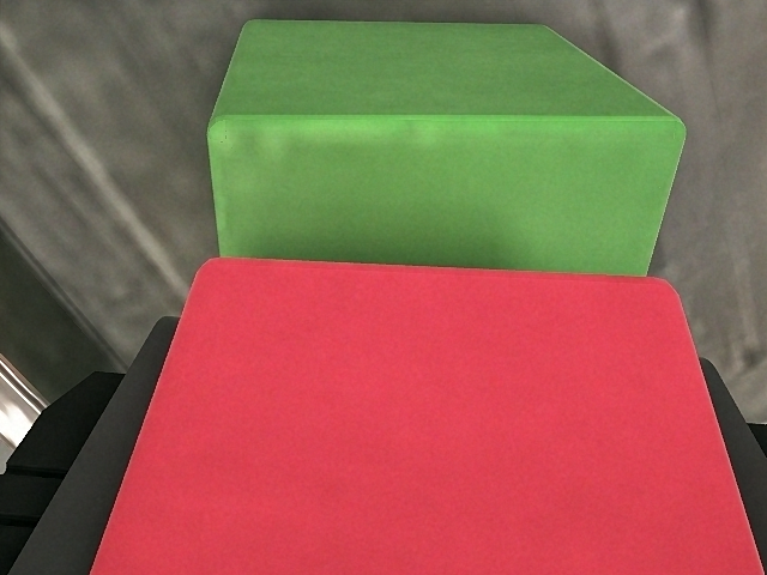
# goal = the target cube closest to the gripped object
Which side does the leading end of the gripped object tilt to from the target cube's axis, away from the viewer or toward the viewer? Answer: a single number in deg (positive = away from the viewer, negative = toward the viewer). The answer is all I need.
-12

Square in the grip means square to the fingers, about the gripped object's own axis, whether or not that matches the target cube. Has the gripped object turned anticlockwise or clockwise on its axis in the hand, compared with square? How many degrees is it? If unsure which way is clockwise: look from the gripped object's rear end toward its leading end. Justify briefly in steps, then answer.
Across its leading end, its midline runs from (236, 381) to (617, 402)
Square in the fingers, that would run from (235, 377) to (615, 406)
So it's rolled about 2° anticlockwise
Answer: anticlockwise, 2 deg

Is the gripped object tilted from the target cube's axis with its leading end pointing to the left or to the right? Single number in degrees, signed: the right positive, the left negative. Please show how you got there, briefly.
Leading end at (424, 391)
10 mm back along its center line: (421, 492)
If it were straight, that would be at (443, 473)
The difference has a component of 26.5 px to the left
At about 12.12 px/mm, that's 26.5 / 12.12 = 2.2 mm
Its rear end leans asin(2.2 / 10) = 13° that way, so its leading end points to the right
Answer: 13

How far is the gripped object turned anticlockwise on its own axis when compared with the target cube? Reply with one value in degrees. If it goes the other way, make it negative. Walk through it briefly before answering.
Across its leading end, its midline runs from (236, 381) to (617, 402)
Matched to the target cube, that would run from (235, 377) to (615, 407)
So it's rolled about 2° anticlockwise
Answer: 2

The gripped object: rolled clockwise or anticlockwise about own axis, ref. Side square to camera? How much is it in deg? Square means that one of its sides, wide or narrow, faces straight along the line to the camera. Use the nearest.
clockwise, 1 deg

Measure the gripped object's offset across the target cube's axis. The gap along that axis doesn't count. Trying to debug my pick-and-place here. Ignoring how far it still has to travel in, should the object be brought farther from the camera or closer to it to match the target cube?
Farther

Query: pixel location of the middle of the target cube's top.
(439, 327)

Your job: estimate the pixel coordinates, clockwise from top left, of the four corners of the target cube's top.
(203, 121), (696, 122), (597, 465), (243, 484)

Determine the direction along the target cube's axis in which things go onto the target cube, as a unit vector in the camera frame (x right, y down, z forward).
[-0.10, -0.53, 0.84]

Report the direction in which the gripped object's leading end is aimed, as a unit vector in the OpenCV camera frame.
[0.07, -0.73, 0.68]

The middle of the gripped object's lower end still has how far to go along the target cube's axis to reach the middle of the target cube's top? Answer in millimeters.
17.5 mm

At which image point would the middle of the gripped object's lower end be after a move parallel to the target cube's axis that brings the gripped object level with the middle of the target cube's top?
(401, 291)

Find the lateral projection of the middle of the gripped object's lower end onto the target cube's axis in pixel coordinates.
(469, 431)
